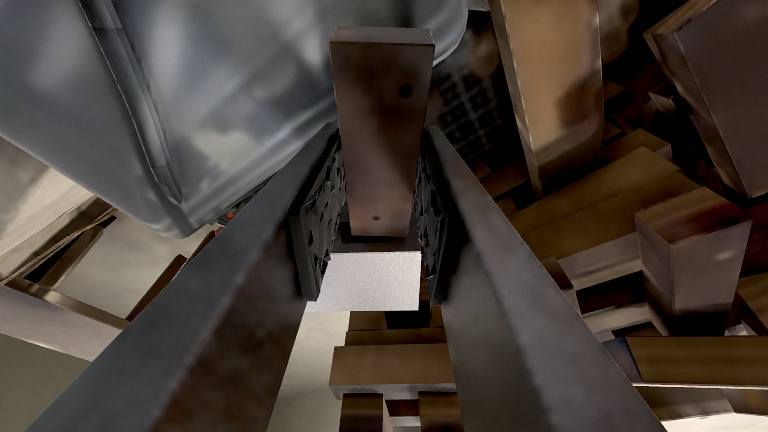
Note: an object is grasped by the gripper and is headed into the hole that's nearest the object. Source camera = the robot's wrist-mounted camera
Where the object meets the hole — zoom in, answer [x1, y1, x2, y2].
[200, 0, 510, 310]
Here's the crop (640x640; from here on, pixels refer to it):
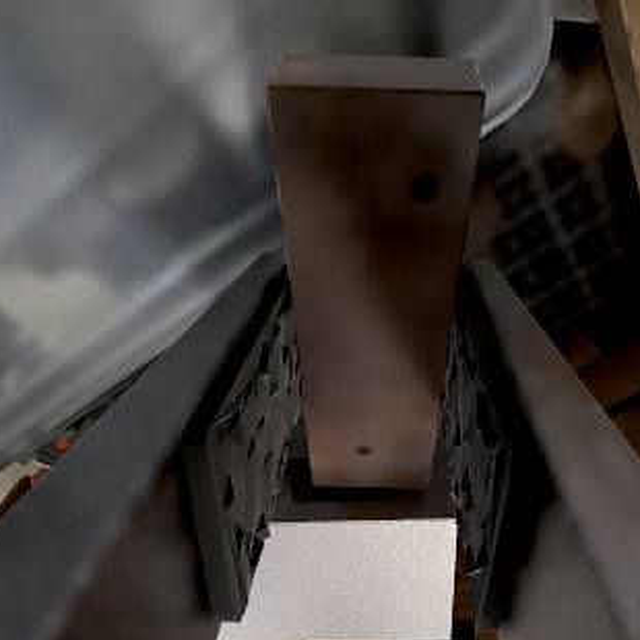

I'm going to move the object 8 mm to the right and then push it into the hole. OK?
No. That move goes the wrong way. Tilt the object's back end 3° to the left and 10° away from the viewer, pivoting on its leading end. Shift the object 8 mm to the left. Then push it straight in.

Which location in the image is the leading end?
[371, 464]

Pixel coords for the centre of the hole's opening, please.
[335, 478]

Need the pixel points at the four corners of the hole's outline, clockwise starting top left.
[282, 458], [394, 455], [394, 500], [272, 503]

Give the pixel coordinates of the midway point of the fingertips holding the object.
[374, 329]

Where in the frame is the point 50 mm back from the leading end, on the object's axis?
[375, 222]

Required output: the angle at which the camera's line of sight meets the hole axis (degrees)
48°

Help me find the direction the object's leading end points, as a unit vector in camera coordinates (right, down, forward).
[-0.02, 0.66, 0.75]

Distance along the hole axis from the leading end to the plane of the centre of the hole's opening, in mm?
3 mm

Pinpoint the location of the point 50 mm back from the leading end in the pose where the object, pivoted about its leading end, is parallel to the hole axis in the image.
[350, 199]

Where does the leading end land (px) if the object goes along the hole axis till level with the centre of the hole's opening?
[372, 475]
